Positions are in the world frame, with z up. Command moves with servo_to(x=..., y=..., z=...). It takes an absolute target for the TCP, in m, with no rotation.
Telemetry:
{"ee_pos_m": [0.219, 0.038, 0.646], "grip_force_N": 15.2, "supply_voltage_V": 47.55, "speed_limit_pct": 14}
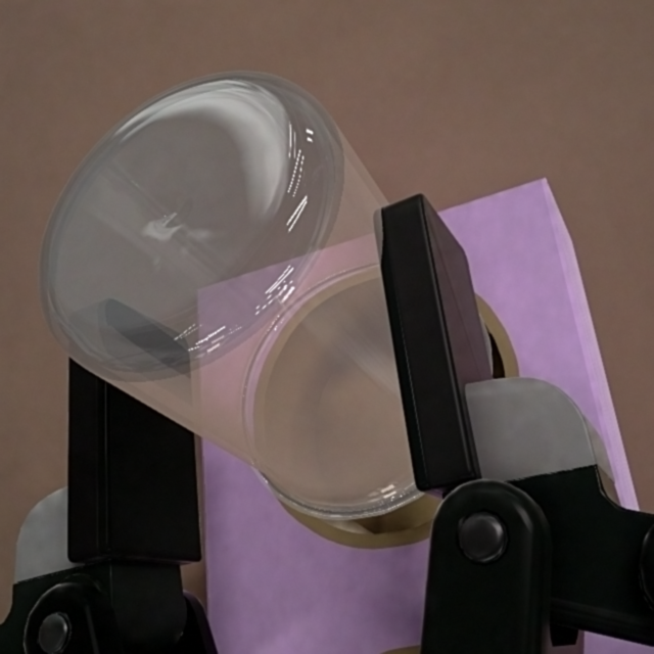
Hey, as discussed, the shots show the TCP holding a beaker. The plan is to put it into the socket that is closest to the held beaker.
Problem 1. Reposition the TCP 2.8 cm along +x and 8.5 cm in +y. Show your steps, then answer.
Now at [0.219, 0.038, 0.646]
Move by [0.028, 0.085, 0.000]
x: 0.219 + 0.028 = 0.247
y: 0.038 + 0.085 = 0.123
z: 0.646 + 0.000 = 0.646
Answer: servo_to(x=0.247, y=0.123, z=0.646)
